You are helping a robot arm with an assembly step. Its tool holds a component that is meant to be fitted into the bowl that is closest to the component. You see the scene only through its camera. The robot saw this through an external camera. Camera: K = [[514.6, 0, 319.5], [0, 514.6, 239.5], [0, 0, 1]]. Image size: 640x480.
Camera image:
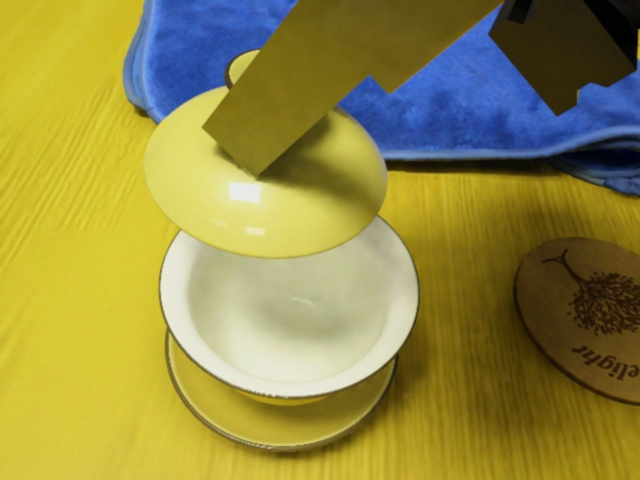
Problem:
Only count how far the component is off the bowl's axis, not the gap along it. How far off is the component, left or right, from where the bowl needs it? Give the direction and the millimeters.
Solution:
9.7 mm left
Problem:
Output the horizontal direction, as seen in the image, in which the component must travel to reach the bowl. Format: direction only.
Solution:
right
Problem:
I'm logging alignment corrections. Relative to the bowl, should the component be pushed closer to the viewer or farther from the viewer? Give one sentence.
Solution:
It should be pushed closer to the viewer.
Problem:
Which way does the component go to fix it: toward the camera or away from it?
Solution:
Toward the camera, 15.5 mm.
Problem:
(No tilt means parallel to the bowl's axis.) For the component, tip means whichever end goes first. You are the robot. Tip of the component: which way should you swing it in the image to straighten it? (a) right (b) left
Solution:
a
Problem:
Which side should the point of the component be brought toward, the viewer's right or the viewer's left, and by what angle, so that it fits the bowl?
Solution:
The viewer's right, 3.0°
